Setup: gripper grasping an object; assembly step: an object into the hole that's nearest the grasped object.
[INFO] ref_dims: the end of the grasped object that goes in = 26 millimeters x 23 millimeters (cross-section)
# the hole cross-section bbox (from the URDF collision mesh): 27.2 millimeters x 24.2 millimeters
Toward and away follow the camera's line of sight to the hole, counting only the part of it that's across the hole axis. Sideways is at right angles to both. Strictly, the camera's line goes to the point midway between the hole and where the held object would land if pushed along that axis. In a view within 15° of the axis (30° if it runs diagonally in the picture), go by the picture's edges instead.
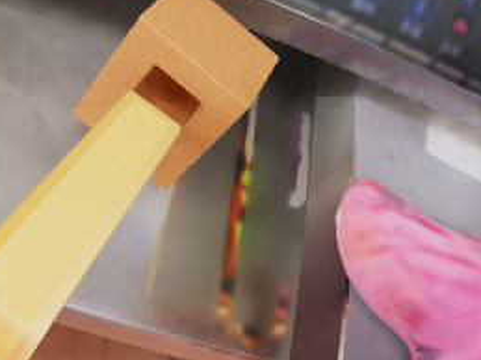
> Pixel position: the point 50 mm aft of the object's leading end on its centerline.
[84, 200]
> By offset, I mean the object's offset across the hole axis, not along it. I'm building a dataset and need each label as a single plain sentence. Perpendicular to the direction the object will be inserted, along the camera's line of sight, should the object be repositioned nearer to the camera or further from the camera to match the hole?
It should be repositioned further from the camera.
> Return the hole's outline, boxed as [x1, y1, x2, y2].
[125, 62, 206, 139]
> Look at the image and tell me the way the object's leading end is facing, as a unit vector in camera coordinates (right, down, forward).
[0.40, -0.52, 0.75]
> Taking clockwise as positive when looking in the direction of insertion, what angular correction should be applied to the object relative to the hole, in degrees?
5°
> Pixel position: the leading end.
[143, 125]
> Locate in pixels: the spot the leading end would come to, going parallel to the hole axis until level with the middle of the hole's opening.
[165, 98]
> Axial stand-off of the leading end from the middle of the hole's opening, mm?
21 mm
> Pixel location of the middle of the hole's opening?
[164, 102]
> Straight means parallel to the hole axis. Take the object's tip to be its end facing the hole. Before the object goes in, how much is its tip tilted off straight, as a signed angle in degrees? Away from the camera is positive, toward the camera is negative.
+4°
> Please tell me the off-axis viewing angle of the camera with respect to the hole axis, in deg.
40°
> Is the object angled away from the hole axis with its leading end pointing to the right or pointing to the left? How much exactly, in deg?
0°
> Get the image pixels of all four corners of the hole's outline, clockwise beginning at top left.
[153, 62], [206, 106], [175, 139], [125, 98]
